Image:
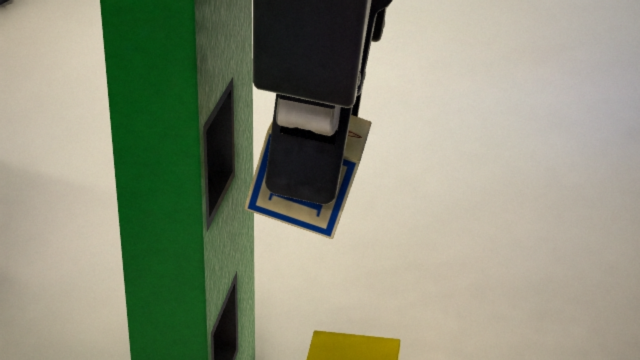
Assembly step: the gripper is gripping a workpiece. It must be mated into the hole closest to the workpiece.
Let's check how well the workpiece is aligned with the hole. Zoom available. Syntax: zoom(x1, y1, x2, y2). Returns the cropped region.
zoom(150, 0, 390, 240)
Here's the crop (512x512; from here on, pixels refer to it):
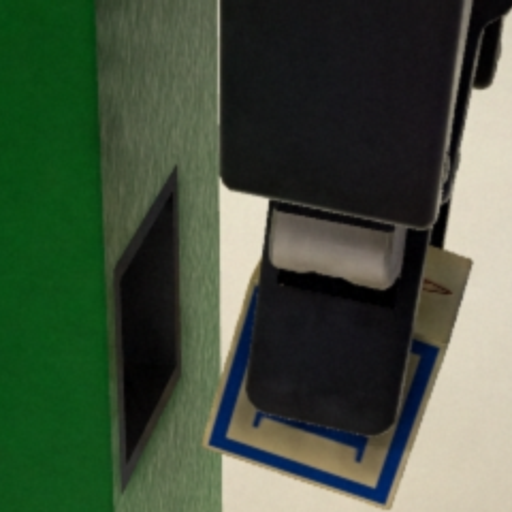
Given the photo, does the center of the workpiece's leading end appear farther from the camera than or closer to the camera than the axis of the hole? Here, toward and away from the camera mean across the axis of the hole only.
Farther
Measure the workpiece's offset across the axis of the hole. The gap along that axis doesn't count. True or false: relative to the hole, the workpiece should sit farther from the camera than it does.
False
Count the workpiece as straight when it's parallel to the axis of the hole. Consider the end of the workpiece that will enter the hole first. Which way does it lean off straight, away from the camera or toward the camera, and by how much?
Toward the camera, 6°
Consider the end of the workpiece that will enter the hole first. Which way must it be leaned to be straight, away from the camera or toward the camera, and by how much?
Away from the camera, 6°
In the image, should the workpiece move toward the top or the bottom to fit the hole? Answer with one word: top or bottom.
bottom
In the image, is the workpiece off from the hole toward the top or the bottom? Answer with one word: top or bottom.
top
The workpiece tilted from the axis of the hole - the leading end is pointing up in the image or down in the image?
Up
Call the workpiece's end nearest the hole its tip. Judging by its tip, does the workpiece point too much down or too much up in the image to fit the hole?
up
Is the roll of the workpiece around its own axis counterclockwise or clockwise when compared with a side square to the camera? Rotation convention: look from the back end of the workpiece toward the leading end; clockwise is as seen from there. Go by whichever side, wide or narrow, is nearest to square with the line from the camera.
Counterclockwise
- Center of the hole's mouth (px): (150, 326)
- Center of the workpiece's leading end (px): (246, 319)
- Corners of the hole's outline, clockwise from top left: (172, 190), (176, 366), (126, 466), (119, 280)
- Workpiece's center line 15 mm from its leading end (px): (341, 352)
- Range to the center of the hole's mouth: 32.1 cm
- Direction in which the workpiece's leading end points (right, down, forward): [-0.95, -0.32, 0.01]
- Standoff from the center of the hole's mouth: 13 mm
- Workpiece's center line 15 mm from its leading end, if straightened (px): (345, 329)
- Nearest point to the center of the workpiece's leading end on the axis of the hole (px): (238, 334)
